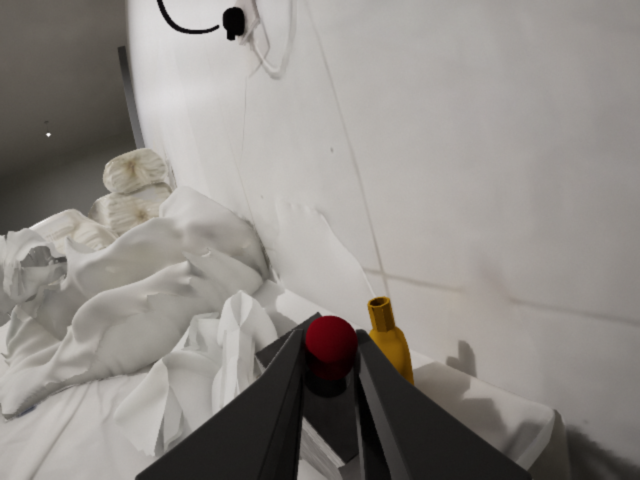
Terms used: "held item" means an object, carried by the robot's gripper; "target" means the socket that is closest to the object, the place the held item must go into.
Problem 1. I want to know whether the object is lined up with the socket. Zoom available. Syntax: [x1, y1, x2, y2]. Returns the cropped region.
[270, 290, 400, 420]
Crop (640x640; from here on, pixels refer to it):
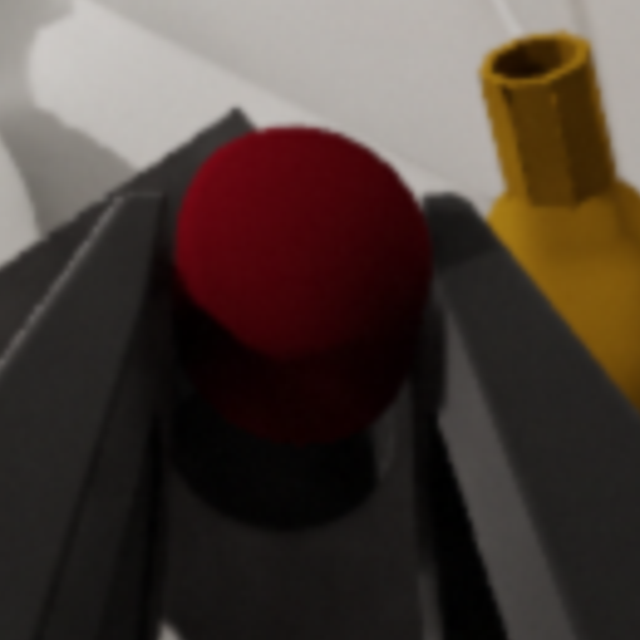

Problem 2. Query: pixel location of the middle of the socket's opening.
(274, 420)

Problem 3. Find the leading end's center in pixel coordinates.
(292, 327)

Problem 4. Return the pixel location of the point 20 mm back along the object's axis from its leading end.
(327, 255)

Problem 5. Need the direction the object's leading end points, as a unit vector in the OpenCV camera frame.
[-0.08, 0.55, 0.83]

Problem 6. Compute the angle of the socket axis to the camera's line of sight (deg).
18.3°

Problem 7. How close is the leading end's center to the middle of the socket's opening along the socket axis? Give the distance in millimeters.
18 mm

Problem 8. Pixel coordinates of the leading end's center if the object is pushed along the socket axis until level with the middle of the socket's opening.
(280, 405)

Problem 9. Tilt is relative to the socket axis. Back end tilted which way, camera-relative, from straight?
Toward the camera.

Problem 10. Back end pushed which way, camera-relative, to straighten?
Away from the camera.

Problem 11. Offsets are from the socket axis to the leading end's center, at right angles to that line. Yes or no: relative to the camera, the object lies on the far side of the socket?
Yes

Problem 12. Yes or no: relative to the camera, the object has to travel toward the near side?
Yes

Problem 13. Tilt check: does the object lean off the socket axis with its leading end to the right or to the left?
left

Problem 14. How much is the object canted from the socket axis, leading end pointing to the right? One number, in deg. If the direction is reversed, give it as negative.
-3.9

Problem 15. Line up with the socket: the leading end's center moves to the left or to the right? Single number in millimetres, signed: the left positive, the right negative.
0

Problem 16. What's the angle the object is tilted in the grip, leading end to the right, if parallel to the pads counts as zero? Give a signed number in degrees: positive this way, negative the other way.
-5.2
